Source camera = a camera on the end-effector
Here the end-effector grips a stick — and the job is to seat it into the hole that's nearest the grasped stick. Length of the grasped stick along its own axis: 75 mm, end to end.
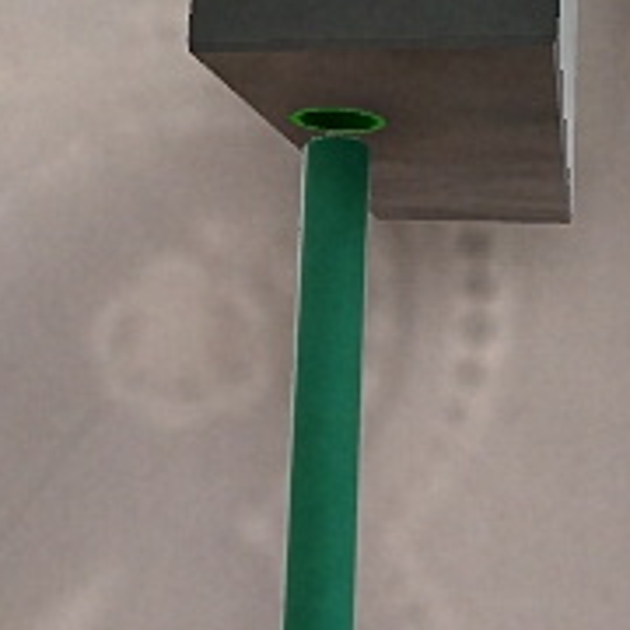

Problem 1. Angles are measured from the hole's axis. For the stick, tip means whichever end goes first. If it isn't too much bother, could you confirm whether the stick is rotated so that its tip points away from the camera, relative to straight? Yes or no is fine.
Yes

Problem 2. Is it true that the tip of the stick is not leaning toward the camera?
Yes

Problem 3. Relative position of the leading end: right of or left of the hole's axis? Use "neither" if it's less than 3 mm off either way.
neither

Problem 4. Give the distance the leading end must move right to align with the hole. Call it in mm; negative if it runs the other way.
0.0

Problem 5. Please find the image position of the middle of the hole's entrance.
(338, 120)

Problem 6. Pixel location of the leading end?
(337, 143)

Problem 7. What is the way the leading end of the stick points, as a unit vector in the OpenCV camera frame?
[0.04, -0.97, 0.23]

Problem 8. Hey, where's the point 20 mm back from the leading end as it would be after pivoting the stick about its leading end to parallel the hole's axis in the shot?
(320, 410)

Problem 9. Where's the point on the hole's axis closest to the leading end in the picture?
(336, 144)

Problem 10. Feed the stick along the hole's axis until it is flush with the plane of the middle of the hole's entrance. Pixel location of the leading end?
(338, 119)
